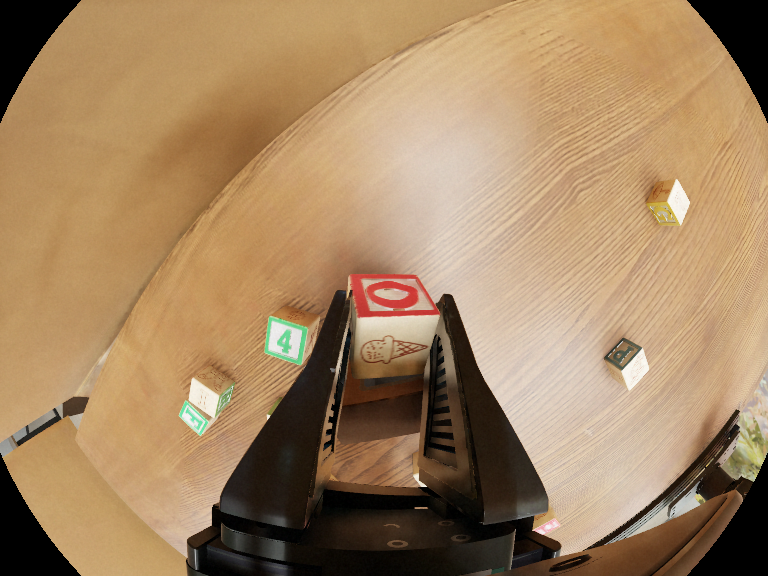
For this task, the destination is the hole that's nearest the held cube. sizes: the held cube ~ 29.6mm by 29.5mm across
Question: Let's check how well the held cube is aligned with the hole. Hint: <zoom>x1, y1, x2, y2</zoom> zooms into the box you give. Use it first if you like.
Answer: <zoom>300, 250, 510, 460</zoom>
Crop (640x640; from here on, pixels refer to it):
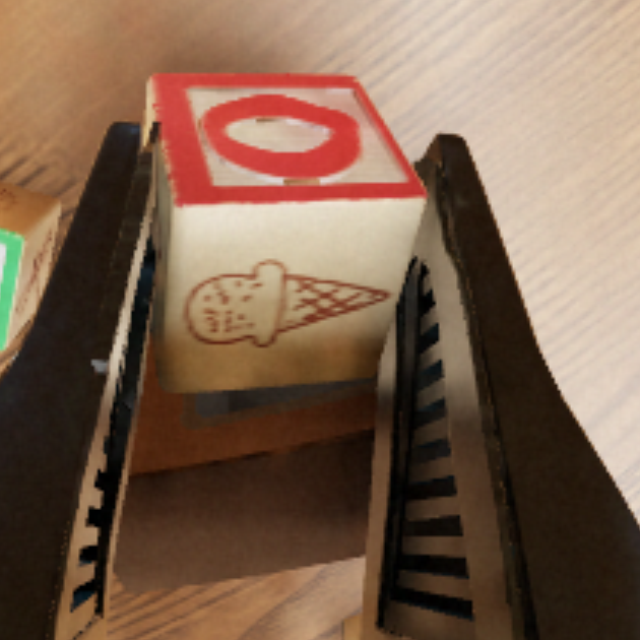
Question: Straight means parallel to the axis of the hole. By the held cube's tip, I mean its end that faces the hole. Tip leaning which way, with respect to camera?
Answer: Away from the camera.
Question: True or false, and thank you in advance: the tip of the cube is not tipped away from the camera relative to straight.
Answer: False
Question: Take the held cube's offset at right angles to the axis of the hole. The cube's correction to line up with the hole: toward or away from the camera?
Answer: Away
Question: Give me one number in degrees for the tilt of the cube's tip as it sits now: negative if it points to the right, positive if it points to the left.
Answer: +20°
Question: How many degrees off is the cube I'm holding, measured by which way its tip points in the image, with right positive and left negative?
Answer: -20°
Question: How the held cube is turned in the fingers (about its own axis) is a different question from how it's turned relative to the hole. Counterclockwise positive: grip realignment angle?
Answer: -12°
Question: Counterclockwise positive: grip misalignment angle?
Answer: +12°
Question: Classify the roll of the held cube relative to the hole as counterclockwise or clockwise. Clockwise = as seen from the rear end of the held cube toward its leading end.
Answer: counterclockwise
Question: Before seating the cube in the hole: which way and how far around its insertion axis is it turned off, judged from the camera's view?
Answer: counterclockwise 10°
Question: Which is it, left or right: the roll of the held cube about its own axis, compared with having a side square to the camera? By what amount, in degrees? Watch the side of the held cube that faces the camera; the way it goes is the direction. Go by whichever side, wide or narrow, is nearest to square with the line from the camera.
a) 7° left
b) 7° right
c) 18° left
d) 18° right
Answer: d
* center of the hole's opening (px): (302, 324)
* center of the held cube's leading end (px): (250, 311)
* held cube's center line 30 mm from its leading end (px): (279, 131)
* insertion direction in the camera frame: [0.26, 0.88, 0.40]
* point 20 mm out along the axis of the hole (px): (272, 224)
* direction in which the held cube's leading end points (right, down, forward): [-0.12, 0.86, 0.50]
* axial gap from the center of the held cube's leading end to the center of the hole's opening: 15 mm
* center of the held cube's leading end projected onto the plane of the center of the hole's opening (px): (277, 389)
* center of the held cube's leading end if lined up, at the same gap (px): (279, 248)
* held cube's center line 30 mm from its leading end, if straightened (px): (189, 124)
